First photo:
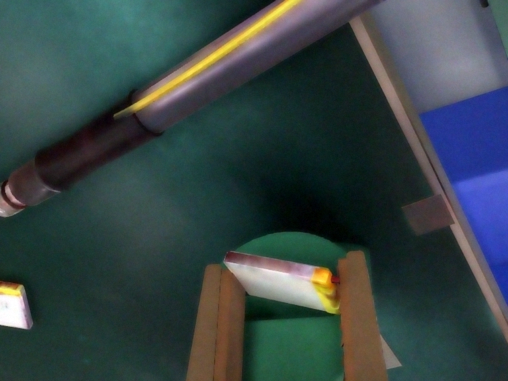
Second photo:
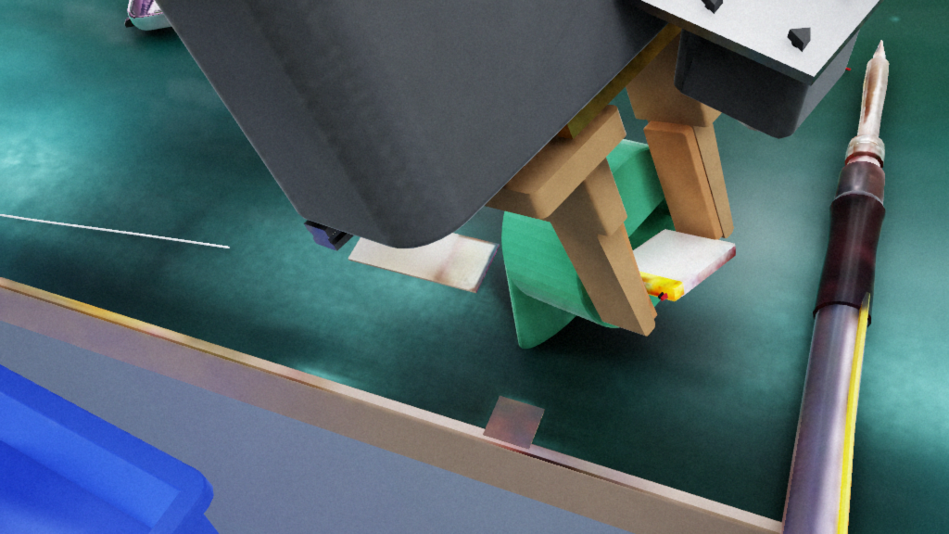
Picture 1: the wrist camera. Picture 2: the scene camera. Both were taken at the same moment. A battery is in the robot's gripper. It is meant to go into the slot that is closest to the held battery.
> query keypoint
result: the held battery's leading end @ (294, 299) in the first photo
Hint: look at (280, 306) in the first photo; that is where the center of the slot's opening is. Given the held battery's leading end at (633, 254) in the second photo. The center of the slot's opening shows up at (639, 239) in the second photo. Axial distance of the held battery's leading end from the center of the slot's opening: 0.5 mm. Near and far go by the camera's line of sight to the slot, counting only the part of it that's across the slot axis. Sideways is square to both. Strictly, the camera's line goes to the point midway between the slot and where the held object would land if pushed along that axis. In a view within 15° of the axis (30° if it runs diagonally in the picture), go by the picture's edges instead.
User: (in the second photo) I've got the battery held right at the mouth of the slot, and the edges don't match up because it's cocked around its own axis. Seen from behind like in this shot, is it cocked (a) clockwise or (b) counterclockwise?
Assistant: a
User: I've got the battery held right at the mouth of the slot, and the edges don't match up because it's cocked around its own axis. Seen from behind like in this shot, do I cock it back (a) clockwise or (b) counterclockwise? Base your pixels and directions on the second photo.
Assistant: b
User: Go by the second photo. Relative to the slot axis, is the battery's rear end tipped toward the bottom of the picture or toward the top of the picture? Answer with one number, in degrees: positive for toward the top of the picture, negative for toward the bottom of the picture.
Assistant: 1
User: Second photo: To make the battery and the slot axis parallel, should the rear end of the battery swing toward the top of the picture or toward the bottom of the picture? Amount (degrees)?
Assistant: Down, 1 degree
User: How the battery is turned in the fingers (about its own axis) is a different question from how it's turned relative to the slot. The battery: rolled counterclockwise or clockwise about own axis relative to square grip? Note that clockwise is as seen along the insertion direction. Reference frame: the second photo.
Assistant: Clockwise
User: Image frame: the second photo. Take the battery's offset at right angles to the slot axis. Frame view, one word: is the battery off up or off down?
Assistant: down
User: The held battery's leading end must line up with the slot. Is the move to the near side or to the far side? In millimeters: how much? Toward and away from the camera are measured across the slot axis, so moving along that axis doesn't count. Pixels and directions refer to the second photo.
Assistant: Far side, 1.3 mm
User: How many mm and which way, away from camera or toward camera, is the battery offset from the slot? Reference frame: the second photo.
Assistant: 1.3 mm toward the camera.
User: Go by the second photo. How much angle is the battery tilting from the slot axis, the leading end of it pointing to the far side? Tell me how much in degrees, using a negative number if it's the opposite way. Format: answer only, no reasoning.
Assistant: -1
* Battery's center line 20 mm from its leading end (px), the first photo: (278, 263)
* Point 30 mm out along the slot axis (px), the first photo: (253, 251)
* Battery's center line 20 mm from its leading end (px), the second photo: (700, 274)
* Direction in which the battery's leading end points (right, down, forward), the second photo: [-0.70, -0.26, 0.67]
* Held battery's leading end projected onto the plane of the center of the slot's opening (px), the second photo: (631, 253)
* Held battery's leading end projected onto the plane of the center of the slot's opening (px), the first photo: (295, 300)
